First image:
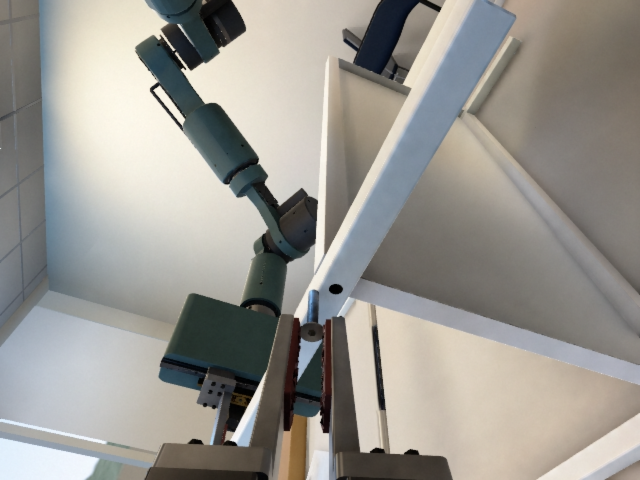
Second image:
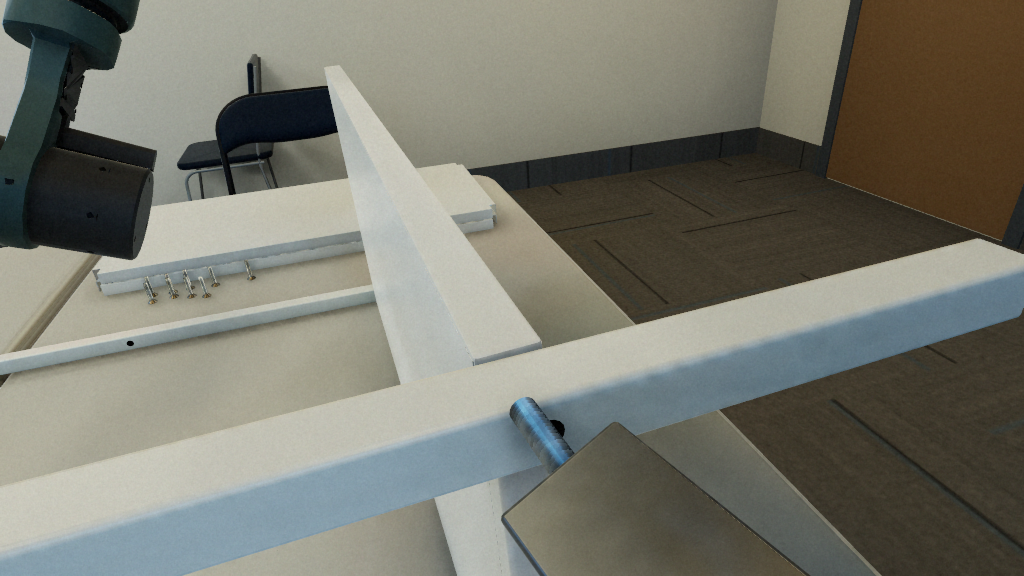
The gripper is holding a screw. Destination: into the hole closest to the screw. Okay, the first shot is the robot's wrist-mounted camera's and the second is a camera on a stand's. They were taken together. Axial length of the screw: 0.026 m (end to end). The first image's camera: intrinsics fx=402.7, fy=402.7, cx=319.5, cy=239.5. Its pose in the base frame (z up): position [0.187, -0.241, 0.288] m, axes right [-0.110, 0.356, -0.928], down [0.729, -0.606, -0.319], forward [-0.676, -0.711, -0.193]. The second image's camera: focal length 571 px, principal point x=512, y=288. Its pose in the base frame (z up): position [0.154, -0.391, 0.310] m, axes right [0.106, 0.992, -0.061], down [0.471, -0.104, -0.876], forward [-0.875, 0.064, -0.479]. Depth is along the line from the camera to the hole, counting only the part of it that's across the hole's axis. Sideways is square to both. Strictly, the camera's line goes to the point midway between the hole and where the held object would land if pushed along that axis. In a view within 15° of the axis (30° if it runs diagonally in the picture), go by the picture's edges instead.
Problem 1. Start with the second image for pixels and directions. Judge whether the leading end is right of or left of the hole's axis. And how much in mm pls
Left, 1.6 mm
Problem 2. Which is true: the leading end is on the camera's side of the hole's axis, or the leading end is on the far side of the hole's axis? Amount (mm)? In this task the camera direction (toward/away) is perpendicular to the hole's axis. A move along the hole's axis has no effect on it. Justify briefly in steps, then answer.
The second image: leading end at x=521, y=407, hole at x=548, y=434
The first image: leading end at x=313, y=292, hole at x=335, y=289
Let g be the gap along the axis, d the offset away from the second image's camera, and s the offset to the right in the second image
s ≈ -1.6 mm
In the second image it looks -5.9 mm out along the axis: 0.73 g + 0.68 d + 0.01 s = -5.9
In the first image it looks -10.0 mm across the axis (right is positive): 1.0 d + 0.06 s = -10.0
Solving: g = 1.2 mm, d = -9.9 mm
=> Camera's side, 9.9 mm
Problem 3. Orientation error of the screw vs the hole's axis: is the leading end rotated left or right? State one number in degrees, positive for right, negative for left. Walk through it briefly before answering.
Leading end at x=521, y=407
10 mm back along its center line: x=548, y=445
If it were straight, that would be at x=544, y=448
The difference has a component of 5.0 px right
At about 6.71 px/mm, that's 5.0 / 6.71 = 0.7 mm
Its back end leans asin(0.7 / 10) = 4° that way, so its leading end points left
=> -4
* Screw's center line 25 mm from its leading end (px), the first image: x=312, y=331
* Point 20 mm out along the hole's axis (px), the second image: x=600, y=523
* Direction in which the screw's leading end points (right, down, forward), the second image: [-0.40, -0.40, 0.82]
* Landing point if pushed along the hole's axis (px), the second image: x=518, y=403
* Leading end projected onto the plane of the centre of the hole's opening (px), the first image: x=313, y=291
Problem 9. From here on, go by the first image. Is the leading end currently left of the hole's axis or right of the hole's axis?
Left
